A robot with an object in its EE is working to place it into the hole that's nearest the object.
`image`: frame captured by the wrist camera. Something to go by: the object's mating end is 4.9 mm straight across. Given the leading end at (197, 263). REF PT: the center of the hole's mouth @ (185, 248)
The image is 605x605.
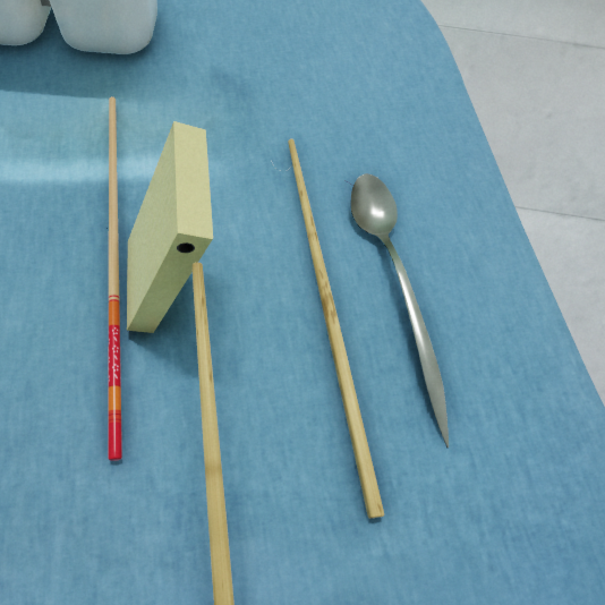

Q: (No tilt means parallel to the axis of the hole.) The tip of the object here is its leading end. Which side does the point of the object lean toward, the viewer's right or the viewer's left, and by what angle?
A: The viewer's left, 2°

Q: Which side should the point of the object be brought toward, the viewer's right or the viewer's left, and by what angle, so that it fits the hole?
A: The viewer's right, 2°

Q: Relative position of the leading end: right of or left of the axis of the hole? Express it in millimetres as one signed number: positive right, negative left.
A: 4

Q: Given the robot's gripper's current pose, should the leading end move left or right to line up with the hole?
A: left

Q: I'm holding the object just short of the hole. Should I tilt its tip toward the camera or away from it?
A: Away from the camera.
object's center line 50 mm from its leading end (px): (207, 395)
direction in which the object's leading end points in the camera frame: [-0.09, -0.97, 0.23]

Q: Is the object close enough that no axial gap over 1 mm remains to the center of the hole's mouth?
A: no
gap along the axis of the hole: 7 mm
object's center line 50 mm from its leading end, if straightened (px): (203, 390)
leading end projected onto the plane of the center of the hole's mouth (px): (196, 247)
